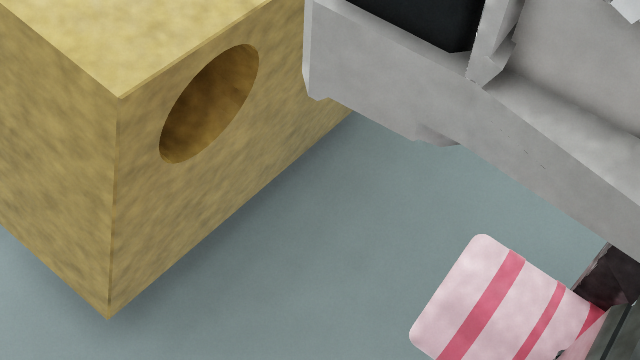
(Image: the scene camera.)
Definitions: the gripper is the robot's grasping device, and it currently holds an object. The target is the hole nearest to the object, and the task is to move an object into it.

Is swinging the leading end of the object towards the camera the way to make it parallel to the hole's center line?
No
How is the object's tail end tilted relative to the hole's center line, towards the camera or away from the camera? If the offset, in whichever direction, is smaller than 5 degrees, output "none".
none
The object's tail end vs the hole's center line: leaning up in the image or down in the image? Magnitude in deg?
Up, 4 degrees
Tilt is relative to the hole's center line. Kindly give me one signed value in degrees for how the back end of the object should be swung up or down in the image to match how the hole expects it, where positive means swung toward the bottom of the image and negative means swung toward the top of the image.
+4°
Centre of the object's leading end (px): (441,283)
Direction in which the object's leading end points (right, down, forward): [-0.81, -0.55, 0.19]
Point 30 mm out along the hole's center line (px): (297,172)
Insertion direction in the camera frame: [-0.77, -0.60, 0.24]
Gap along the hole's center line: 75.7 mm
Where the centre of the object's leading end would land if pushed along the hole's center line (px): (211,104)
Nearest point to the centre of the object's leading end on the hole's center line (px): (440,284)
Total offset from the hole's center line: 0.2 mm
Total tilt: 4 degrees
